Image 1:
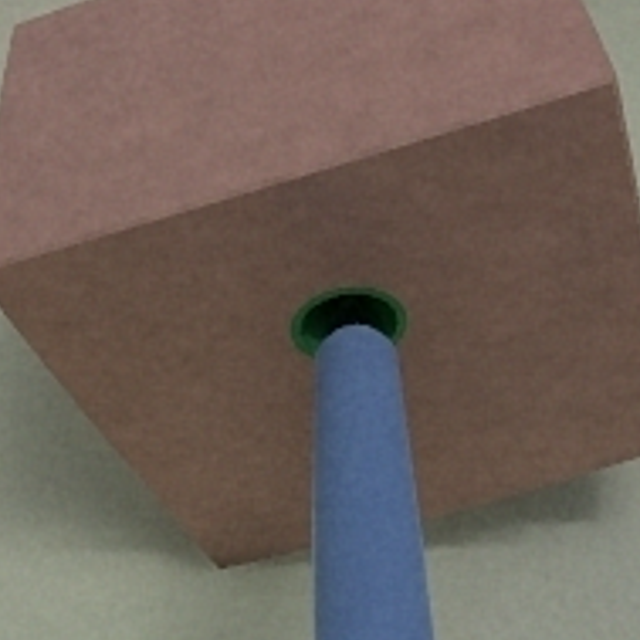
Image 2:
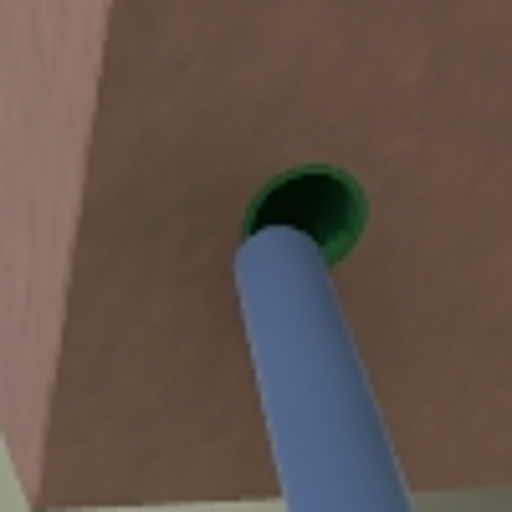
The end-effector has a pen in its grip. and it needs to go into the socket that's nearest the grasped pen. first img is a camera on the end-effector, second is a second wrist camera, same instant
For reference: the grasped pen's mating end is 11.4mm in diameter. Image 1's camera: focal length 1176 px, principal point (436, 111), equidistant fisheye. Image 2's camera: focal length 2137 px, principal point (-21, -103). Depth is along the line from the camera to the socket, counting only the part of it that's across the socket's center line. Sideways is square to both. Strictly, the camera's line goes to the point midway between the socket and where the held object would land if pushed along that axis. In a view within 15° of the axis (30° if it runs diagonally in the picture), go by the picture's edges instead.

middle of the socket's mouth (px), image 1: (349, 326)
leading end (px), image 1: (355, 347)
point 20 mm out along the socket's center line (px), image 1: (368, 448)
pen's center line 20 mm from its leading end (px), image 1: (362, 467)
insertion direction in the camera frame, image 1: [-0.17, -0.63, 0.76]
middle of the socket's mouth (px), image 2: (304, 221)
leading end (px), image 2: (274, 254)
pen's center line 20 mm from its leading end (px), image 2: (306, 360)
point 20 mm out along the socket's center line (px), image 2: (367, 316)
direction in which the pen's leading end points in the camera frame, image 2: [-0.04, -0.41, 0.91]
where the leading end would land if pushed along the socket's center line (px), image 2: (245, 207)
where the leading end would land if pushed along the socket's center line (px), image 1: (346, 286)
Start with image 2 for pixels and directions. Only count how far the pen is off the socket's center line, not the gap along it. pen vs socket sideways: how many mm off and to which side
5.0 mm, left
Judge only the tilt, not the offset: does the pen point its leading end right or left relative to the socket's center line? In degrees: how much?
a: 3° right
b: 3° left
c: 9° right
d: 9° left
c
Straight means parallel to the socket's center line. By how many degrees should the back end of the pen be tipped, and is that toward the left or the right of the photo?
9°, toward the right.
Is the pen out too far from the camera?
No
